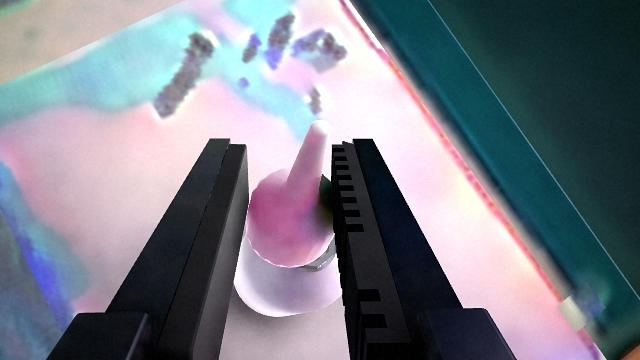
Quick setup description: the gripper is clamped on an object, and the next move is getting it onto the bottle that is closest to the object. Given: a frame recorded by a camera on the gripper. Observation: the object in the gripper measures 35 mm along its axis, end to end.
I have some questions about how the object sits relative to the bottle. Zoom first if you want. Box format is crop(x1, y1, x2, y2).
crop(130, 100, 370, 340)
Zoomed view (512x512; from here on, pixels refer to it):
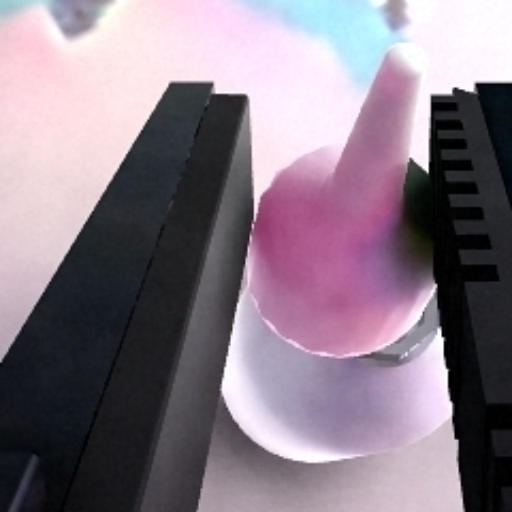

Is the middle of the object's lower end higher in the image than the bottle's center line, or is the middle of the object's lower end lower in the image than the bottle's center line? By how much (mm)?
lower, 3.4 mm

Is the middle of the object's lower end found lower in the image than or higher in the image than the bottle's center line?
lower

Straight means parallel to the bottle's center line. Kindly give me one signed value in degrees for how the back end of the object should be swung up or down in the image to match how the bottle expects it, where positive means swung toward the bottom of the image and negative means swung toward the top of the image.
+12°

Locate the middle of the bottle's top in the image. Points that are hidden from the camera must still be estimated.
(387, 303)

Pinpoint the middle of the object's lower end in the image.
(338, 272)

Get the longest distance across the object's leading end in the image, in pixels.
184 px

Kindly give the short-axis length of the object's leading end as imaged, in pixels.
170 px

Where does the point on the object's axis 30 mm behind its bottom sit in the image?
(388, 94)

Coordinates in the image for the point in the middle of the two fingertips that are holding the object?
(345, 155)

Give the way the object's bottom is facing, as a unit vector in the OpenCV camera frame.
[-0.16, 0.47, 0.87]

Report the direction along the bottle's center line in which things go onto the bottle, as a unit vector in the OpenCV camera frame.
[-0.12, 0.28, 0.95]

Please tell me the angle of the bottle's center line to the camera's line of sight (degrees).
12°

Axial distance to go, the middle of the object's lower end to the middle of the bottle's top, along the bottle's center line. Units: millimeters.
Unclear from nearly end-on: roughly 24 to 39 mm. A look from the side would settle it.

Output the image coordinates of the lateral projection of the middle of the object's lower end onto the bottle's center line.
(425, 237)

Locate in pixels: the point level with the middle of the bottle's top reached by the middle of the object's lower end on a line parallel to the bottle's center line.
(320, 330)

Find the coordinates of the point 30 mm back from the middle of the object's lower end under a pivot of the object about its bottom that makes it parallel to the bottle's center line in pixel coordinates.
(367, 180)

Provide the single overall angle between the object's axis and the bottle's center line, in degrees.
12°
